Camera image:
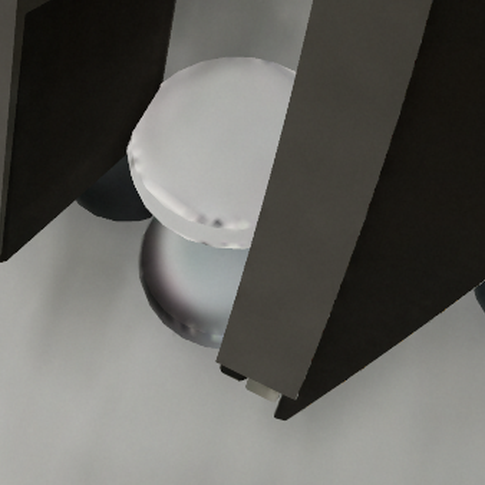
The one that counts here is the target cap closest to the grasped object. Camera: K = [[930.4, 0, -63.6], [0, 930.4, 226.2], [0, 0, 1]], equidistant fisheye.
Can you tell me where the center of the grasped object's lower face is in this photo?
(236, 154)

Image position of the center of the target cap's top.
(230, 251)

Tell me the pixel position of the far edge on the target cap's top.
(228, 171)

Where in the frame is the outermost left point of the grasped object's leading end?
(129, 159)

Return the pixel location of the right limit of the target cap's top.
(325, 249)

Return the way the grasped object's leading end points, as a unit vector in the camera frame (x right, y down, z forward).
[0.29, 0.50, 0.81]

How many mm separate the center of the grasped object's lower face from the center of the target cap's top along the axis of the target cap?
14.6 mm

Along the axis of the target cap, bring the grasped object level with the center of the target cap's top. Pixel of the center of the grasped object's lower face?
(238, 235)

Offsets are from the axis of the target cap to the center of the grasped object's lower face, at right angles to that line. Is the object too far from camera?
Yes

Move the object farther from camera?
No

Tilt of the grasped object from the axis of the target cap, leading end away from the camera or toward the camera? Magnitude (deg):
0 degrees

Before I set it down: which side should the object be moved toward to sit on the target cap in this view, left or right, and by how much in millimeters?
Left, 0.8 millimeters

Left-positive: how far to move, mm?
0.8 mm
